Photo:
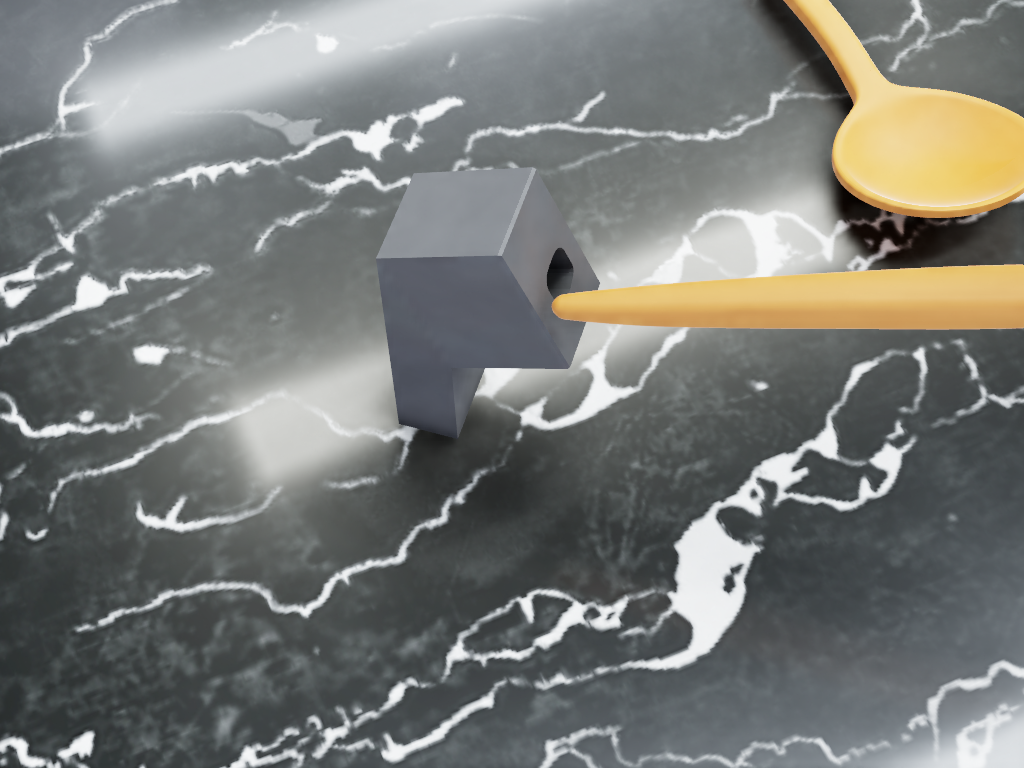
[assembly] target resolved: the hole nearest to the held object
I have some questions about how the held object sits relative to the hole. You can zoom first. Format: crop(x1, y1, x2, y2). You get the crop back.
crop(500, 130, 780, 410)
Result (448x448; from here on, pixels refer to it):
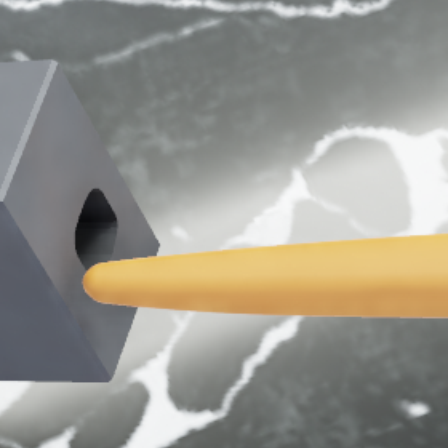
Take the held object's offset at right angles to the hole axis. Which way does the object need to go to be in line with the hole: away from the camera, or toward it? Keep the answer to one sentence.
It needs to go away from the camera.
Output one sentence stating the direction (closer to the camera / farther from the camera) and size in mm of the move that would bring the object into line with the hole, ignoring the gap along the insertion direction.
Move it 7.1 mm farther from the camera.
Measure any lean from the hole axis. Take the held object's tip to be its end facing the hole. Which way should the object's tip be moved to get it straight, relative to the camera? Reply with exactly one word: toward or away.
away
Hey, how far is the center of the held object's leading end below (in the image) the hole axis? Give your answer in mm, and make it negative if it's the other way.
+5.2
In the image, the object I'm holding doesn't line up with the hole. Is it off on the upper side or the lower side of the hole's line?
lower
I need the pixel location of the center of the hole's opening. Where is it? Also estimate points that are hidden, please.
(96, 235)
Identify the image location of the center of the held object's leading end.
(83, 283)
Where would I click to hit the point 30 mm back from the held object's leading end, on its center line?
(354, 276)
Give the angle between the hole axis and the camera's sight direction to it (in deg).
61.9°
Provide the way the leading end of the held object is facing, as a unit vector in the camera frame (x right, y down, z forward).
[-0.94, 0.01, 0.35]
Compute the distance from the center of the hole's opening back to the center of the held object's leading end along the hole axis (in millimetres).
2.1 mm
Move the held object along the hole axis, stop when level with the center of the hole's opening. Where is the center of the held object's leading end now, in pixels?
(66, 283)
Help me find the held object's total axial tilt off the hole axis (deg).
9.1°
